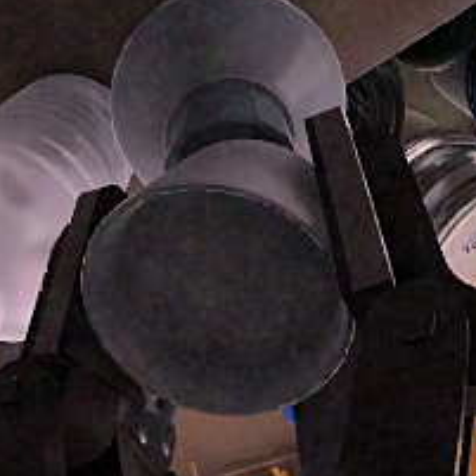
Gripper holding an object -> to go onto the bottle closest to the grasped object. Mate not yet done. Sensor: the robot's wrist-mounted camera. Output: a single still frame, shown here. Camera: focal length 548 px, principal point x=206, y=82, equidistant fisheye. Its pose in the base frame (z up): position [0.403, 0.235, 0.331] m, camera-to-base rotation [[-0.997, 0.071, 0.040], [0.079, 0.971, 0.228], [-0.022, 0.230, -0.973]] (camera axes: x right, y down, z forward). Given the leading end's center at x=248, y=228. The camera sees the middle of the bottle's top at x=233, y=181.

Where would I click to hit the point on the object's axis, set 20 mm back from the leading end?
x=228, y=275
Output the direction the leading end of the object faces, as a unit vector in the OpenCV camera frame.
[0.24, -0.15, 0.96]
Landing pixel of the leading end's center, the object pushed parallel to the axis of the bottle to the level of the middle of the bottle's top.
x=244, y=182
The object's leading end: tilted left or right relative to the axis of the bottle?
Right
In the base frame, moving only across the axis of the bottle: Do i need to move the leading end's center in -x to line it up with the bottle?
No
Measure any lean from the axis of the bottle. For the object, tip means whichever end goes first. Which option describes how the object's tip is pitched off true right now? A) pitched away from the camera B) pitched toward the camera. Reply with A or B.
A
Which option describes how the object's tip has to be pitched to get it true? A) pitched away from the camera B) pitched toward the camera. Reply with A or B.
B
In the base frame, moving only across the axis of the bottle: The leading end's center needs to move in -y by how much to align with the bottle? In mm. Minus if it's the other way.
0
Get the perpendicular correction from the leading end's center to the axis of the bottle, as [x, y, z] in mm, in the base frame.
[2.5, -0.4, 0.0]
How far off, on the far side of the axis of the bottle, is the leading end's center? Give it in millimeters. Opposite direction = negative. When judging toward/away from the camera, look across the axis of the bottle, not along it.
0
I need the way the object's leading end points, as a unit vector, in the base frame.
[-0.22, 0.09, -0.97]
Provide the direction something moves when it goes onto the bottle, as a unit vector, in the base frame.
[0.00, 0.00, -1.00]
